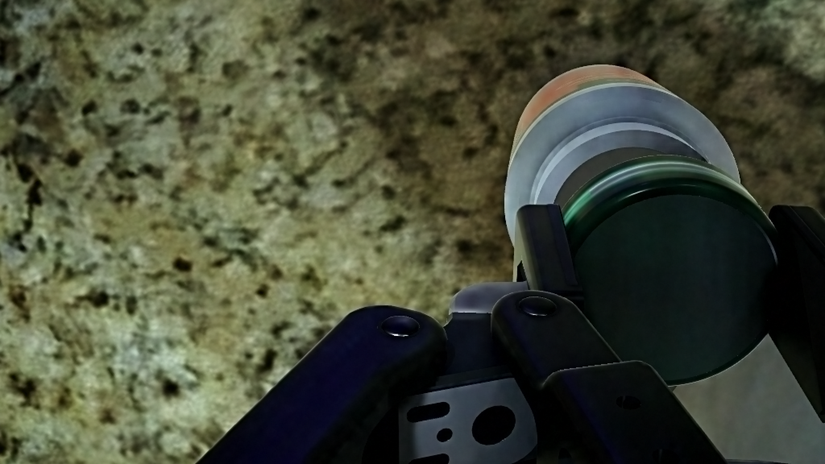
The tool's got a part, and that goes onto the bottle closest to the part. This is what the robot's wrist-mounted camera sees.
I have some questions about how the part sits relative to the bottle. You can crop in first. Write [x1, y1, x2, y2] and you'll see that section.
[365, 0, 825, 460]
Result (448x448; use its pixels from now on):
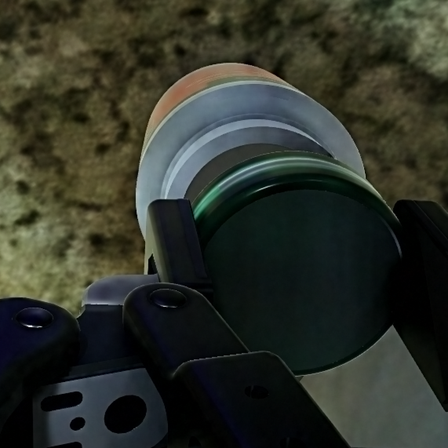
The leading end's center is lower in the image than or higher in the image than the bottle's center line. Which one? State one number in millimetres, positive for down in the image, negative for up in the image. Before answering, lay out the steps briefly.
Leading end at [282, 250], bottle at [258, 220]
Gap along the axis ≈ 11.5 mm
Pushed straight on, it lands at [275, 235]
Its miss has a component of 14.6 px down in the image
Scale that way ≈ 4.87 px/mm
Offset = 14.6 / 4.87 = 3.0 mm
Answer: 3.0
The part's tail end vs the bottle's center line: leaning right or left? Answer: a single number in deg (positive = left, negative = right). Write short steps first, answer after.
Leading end at [282, 250]
10 mm back along its center line: [292, 273]
If it were straight, that would be at [289, 264]
The difference has a component of 4.5 px right
At about 5.79 px/mm, that's 4.5 / 5.79 = 0.8 mm
Its tail end leans asin(0.8 / 10) = 5° that way, so its leading end points left
Answer: -5
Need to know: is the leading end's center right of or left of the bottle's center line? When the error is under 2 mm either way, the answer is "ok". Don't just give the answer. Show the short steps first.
Leading end at [282, 250], bottle at [258, 220]
Gap along the axis ≈ 11.5 mm
Pushed straight on, it lands at [275, 235]
Its miss has a component of 17.8 px right
Scale that way ≈ 5.12 px/mm
Offset = 17.8 / 5.12 = 3.5 mm
Answer: right
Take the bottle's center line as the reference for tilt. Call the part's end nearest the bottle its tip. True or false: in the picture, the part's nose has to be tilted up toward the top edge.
False
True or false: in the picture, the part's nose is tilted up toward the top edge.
True
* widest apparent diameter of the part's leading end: 217 px
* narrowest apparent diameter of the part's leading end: 188 px
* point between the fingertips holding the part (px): [283, 243]
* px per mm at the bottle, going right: 5.1
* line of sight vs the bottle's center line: 14 degrees
